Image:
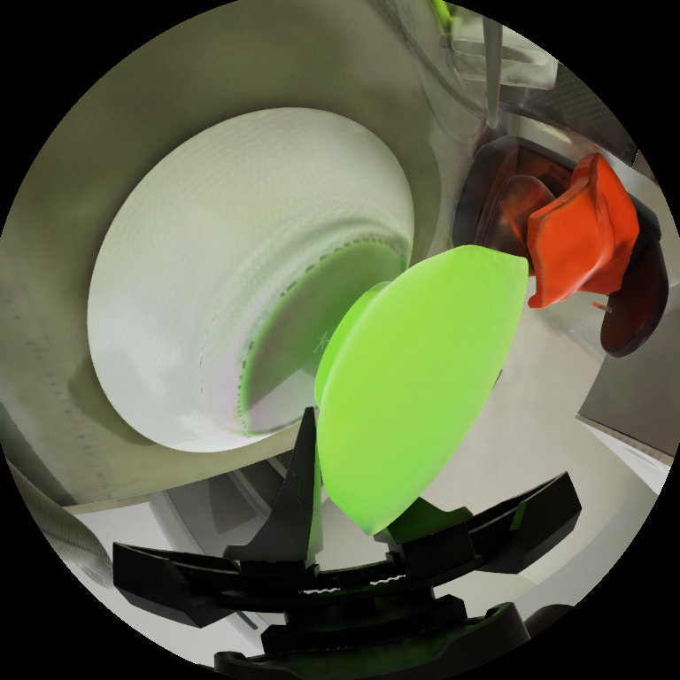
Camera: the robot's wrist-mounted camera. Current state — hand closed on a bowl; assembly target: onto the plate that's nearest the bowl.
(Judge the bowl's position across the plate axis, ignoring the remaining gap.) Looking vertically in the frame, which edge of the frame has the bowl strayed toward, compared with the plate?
The top edge
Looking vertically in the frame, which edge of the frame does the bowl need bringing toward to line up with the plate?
The bottom edge
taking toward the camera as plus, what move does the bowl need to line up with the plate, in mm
+17.5 mm
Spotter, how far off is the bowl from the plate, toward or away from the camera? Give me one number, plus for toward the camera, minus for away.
-17.5 mm
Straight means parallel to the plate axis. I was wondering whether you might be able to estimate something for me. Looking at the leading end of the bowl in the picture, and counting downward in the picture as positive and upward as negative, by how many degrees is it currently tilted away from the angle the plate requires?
+7.6°
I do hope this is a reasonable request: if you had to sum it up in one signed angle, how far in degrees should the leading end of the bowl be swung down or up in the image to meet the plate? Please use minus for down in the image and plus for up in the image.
+7.6°
